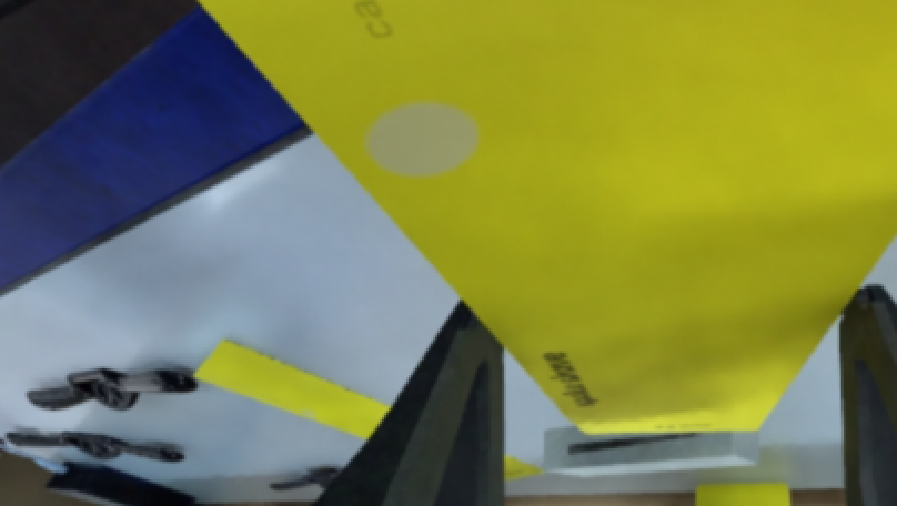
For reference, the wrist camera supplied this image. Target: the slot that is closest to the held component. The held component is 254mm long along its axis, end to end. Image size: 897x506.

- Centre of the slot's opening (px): (630, 440)
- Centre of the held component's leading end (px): (670, 431)
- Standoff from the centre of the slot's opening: 24.2 mm
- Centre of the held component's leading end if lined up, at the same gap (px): (606, 433)
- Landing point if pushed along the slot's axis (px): (691, 439)
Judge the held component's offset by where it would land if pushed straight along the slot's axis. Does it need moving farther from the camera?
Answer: Yes.
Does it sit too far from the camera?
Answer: No.
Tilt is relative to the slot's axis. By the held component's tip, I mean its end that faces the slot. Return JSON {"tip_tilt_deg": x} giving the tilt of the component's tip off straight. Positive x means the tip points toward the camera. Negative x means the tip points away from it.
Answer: {"tip_tilt_deg": -22}
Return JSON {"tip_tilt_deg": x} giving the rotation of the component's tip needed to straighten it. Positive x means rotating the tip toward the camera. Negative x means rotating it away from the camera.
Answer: {"tip_tilt_deg": 22}
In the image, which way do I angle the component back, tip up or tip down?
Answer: Tip up
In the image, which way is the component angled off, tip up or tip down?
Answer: Tip down
